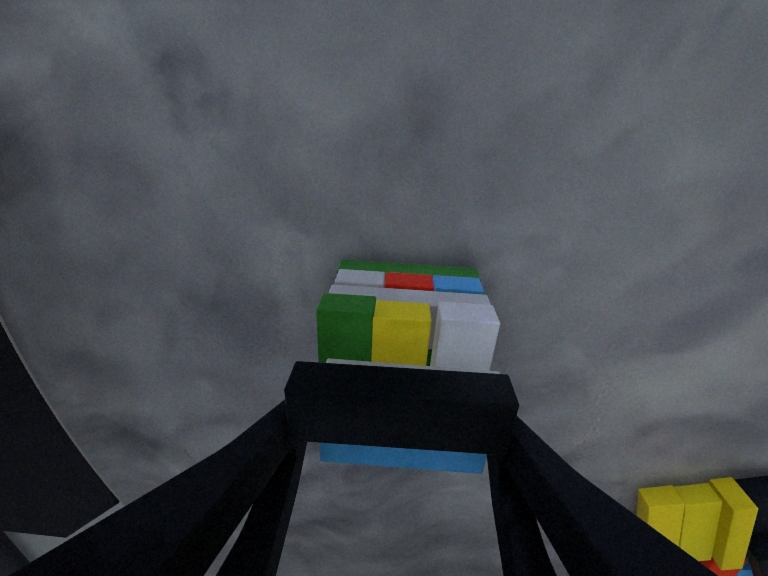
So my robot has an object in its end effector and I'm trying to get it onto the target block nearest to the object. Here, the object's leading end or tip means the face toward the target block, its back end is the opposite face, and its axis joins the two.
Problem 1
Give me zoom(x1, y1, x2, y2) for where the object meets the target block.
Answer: zoom(250, 220, 600, 570)
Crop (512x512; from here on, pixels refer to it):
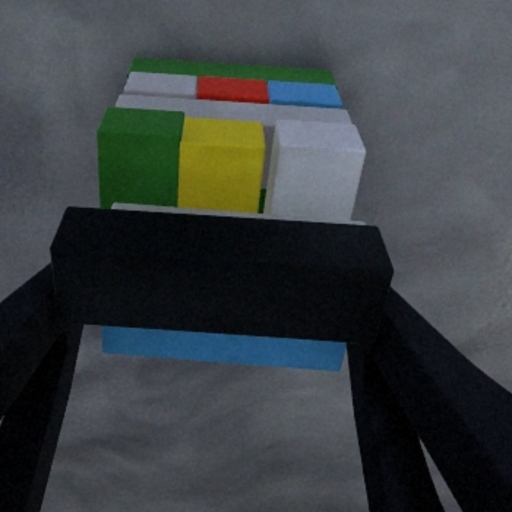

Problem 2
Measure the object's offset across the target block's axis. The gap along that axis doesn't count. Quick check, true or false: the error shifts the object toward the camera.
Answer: False

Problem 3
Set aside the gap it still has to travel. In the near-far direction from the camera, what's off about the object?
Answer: It's too far from the camera.

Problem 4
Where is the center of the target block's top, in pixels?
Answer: [220, 178]

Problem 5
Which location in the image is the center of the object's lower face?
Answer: [218, 252]

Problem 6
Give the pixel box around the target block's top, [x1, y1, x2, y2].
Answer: [176, 140, 267, 213]

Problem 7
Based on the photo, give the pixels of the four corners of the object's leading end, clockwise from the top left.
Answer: [66, 204], [379, 224], [361, 296], [72, 277]

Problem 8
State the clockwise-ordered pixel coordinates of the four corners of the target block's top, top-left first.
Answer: [178, 140], [267, 146], [259, 213], [176, 207]

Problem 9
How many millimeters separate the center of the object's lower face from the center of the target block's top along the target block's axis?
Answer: 17.1 mm

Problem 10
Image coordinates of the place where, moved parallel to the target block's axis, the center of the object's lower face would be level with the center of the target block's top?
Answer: [219, 190]
